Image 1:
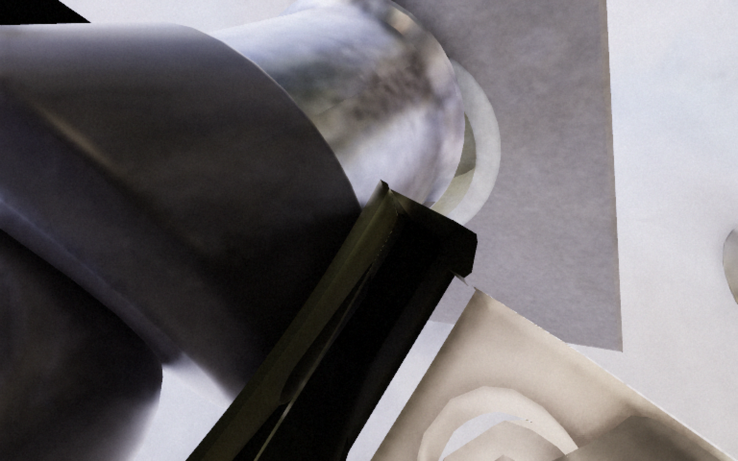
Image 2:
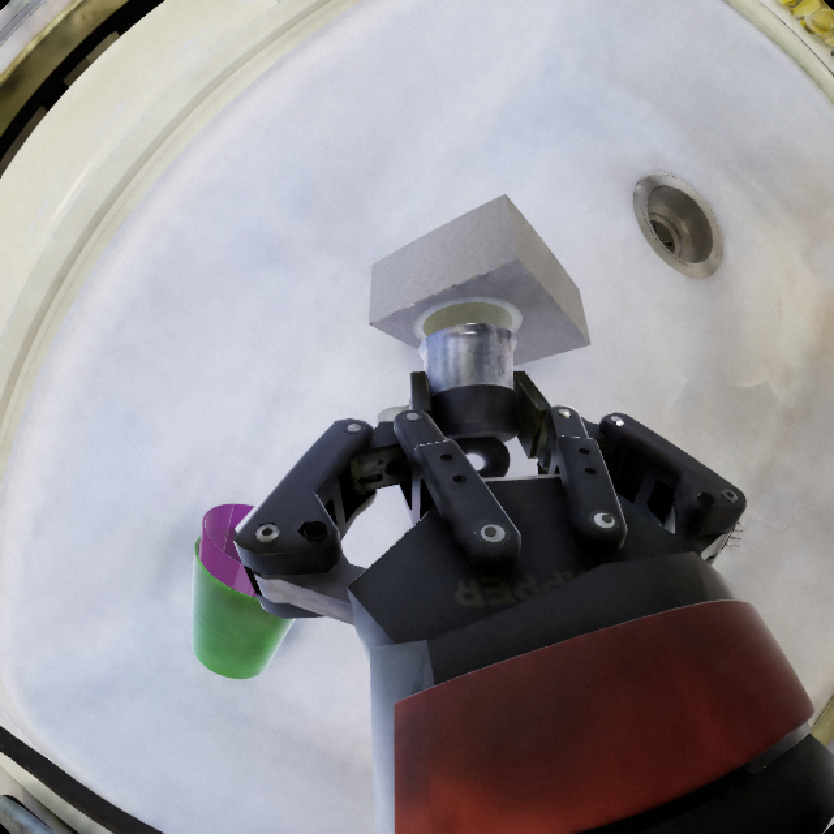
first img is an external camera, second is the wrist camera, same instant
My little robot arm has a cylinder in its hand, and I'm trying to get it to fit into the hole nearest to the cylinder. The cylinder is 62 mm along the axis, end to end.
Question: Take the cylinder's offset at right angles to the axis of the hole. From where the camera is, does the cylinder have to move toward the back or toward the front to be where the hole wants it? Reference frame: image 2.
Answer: back
